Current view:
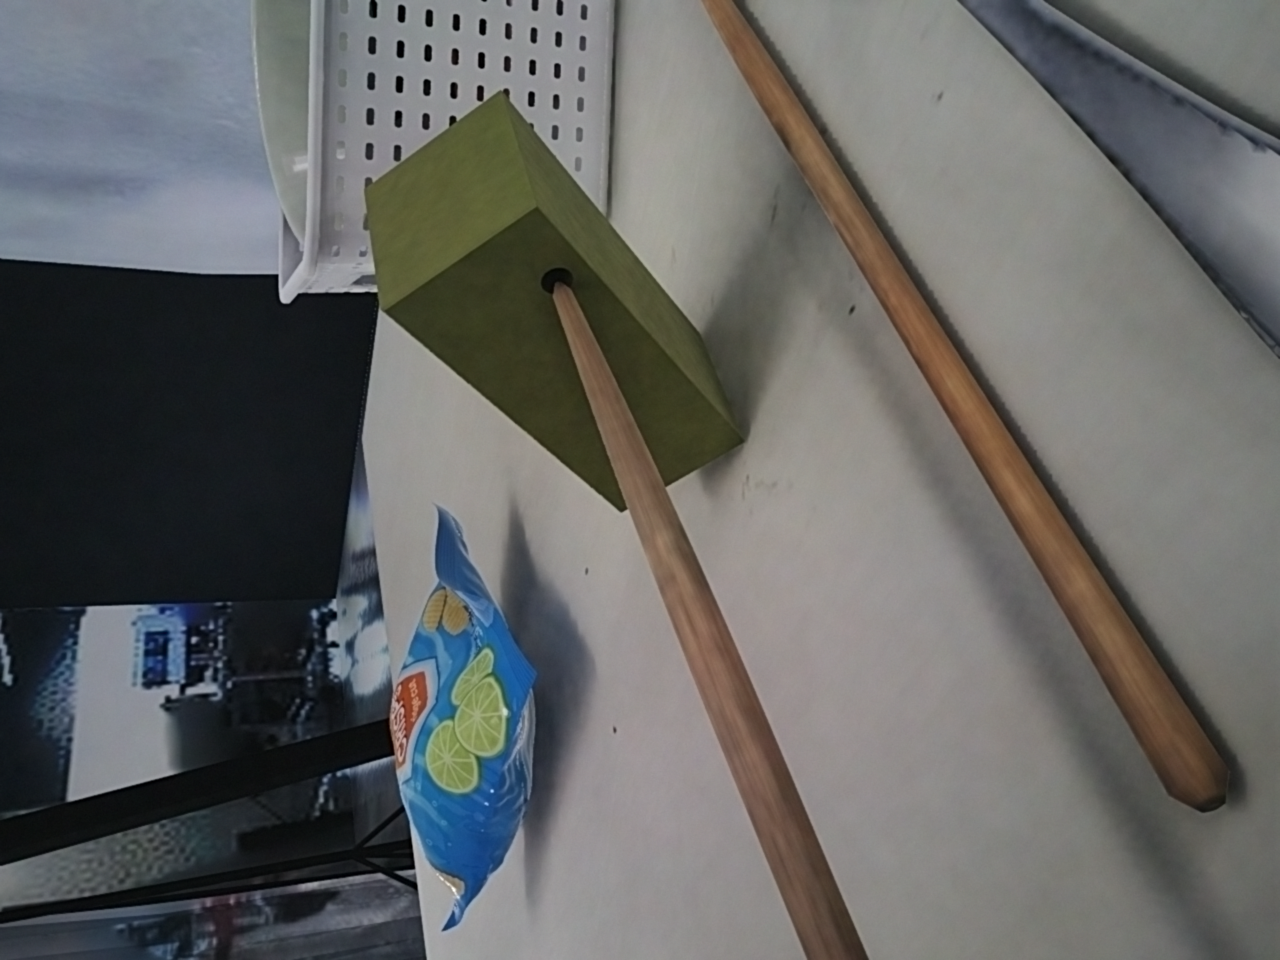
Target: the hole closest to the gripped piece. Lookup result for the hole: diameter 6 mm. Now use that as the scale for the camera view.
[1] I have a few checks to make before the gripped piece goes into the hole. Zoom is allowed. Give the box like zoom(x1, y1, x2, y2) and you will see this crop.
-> zoom(520, 230, 660, 370)
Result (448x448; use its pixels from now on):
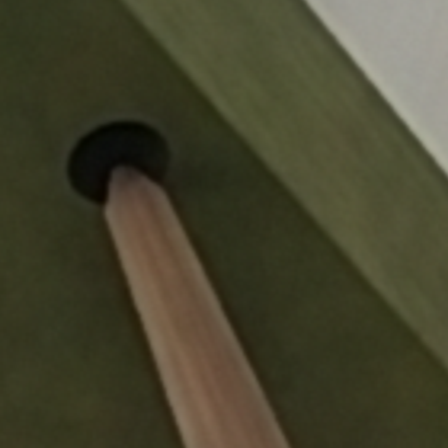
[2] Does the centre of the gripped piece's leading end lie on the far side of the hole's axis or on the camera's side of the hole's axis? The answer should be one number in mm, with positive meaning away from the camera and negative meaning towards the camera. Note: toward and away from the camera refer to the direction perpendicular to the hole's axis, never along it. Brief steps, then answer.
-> Leading end at (122, 173), hole at (118, 163)
Gap along the axis ≈ 0.2 mm
Pushed straight in, it lands at (122, 172)
Its miss has a component of 9.3 px away from the camera
Scale that way ≈ 13.48 px/mm
Offset = 9.3 / 13.48 = 0.7 mm
So: +0.7
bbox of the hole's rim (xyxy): [67, 120, 169, 204]
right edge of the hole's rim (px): (169, 147)
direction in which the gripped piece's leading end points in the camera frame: [-0.30, -0.73, 0.61]
